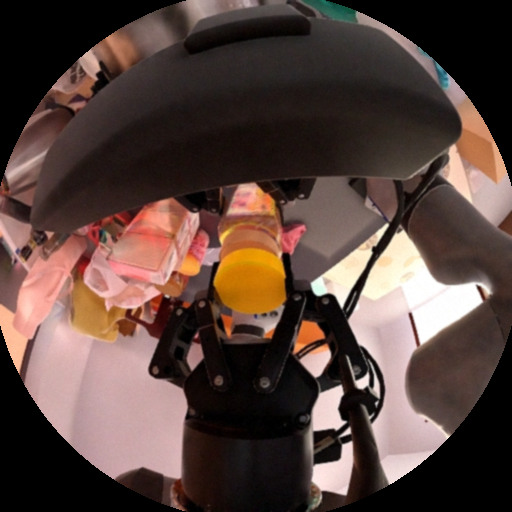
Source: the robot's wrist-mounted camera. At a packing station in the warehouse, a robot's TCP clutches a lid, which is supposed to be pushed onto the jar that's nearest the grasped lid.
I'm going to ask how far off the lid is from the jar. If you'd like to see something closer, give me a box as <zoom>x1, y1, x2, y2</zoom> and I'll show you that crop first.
<zoom>190, 200, 310, 320</zoom>
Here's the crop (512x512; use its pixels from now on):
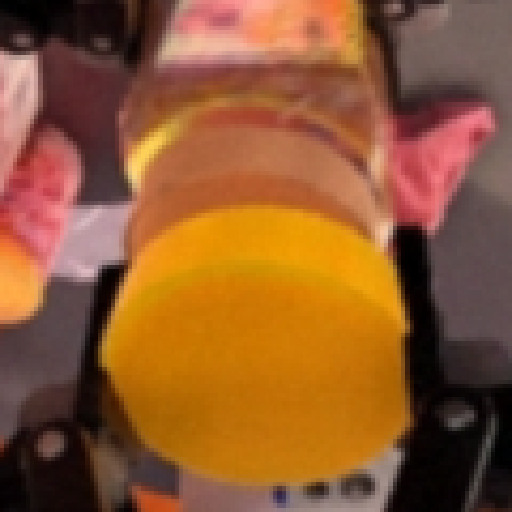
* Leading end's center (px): (266, 333)
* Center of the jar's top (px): (249, 265)
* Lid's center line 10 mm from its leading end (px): (262, 369)
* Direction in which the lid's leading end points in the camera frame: [0.06, -0.57, 0.82]
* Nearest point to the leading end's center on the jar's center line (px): (240, 333)
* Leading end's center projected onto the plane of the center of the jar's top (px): (273, 265)

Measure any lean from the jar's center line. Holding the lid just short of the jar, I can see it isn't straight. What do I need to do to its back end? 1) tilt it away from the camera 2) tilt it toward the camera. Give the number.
1

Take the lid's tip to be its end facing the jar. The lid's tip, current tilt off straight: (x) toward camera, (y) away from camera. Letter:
y
